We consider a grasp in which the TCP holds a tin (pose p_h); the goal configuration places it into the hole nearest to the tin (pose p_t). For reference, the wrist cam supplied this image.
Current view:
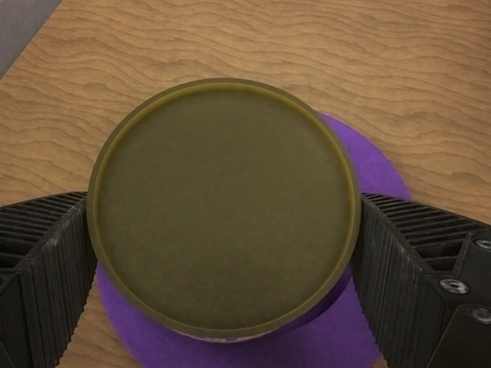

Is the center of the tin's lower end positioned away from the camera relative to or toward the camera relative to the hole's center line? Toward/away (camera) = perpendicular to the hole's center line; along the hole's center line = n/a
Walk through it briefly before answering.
Bottom at (225, 231), hole at (255, 230)
Gap along the axis ≈ 11.7 mm
Pushed straight in, it lands at (228, 243)
Its miss has a component of 7.3 px toward the camera
Scale that way ≈ 2.48 px/mm
Offset = 7.3 / 2.48 = 2.9 mm
Answer: Toward
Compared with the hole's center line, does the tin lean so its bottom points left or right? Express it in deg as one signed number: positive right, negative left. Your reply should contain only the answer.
-5
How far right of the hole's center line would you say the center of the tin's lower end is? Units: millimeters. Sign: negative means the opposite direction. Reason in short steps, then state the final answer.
Bottom at (225, 231), hole at (255, 230)
Gap along the axis ≈ 11.7 mm
Pushed straight in, it lands at (228, 243)
Its miss has a component of 28.8 px left
Scale that way ≈ 2.67 px/mm
Offset = 28.8 / 2.67 = 10.8 mm
Answer: -10.8
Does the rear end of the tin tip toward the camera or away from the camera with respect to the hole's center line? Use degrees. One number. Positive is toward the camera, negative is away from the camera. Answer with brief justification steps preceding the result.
If it were straight, the tin would be seen about 24° from end-on
It's seen about 14° from end-on
Its rear end leans 24 - 14 = 10° toward the camera, so its bottom points away from the camera
Answer: +10
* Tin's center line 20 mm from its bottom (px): (225, 215)
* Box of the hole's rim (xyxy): [154, 144, 359, 336]
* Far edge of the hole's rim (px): (235, 146)
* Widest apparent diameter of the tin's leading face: 212 px
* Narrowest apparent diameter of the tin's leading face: 206 px
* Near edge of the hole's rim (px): (278, 334)
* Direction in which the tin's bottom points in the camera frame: [-0.04, 0.34, 0.94]
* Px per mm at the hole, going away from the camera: 2.5
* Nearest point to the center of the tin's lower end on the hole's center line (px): (253, 218)
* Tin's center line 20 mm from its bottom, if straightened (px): (218, 207)
